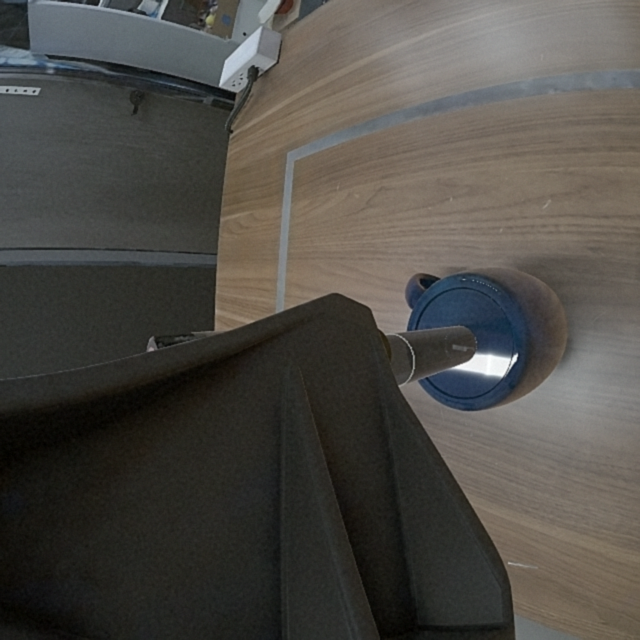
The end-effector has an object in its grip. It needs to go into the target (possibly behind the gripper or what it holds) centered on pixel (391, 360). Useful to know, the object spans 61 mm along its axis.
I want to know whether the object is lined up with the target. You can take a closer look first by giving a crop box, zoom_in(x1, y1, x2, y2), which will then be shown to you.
zoom_in(320, 290, 470, 440)
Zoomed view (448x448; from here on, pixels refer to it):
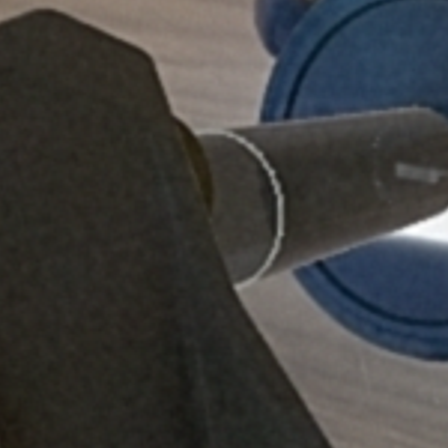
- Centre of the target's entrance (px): (213, 211)
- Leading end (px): (151, 187)
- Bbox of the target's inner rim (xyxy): [153, 133, 278, 286]
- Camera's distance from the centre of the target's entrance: 11.5 cm
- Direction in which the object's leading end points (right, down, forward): [0.75, -0.04, 0.66]
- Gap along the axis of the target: 17.4 mm
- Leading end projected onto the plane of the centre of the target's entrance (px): (251, 170)
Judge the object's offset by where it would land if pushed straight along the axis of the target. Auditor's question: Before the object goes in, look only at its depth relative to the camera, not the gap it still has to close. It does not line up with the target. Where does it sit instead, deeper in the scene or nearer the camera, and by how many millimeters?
Nearer the camera, 6.3 mm
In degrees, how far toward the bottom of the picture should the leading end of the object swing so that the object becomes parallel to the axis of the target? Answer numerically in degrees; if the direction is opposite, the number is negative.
0.3
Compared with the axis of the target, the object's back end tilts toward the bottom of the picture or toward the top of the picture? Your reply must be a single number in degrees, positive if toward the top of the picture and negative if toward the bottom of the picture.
-0.3
